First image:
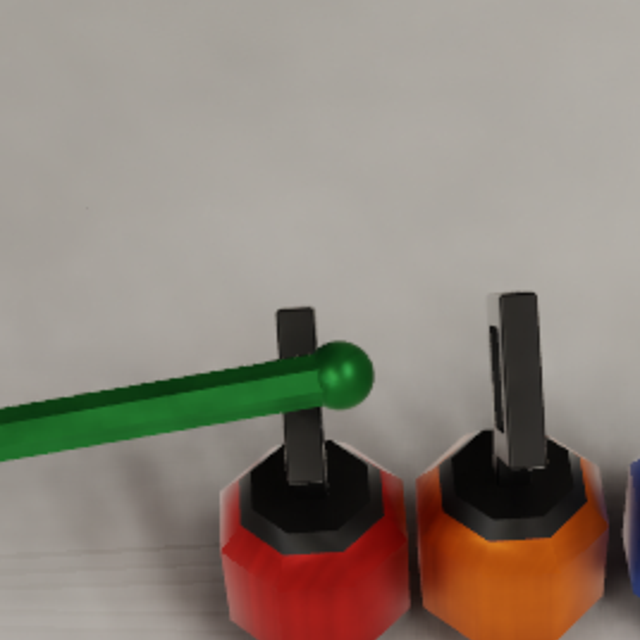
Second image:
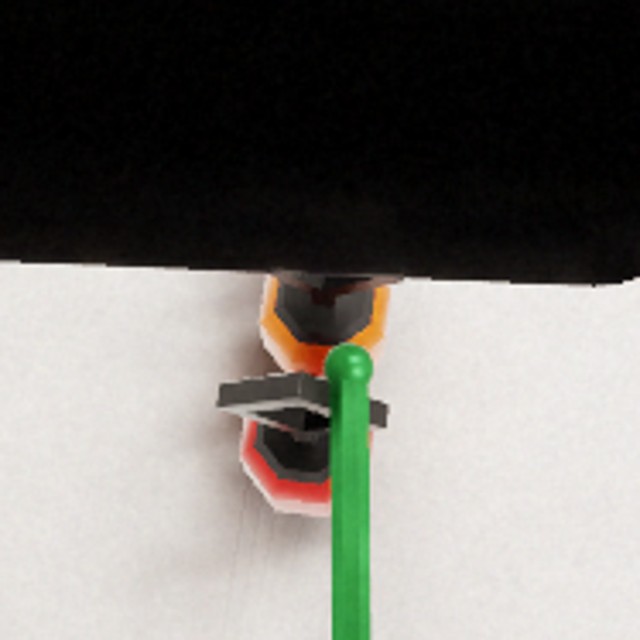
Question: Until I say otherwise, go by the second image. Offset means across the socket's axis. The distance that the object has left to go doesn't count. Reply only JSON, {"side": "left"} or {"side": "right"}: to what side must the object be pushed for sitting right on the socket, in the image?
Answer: {"side": "left"}
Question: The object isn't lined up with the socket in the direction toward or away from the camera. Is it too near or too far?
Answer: Too near
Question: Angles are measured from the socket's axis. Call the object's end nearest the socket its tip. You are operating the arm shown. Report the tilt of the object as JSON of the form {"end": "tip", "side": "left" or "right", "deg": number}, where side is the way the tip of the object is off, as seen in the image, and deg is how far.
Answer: {"end": "tip", "side": "left", "deg": 8}
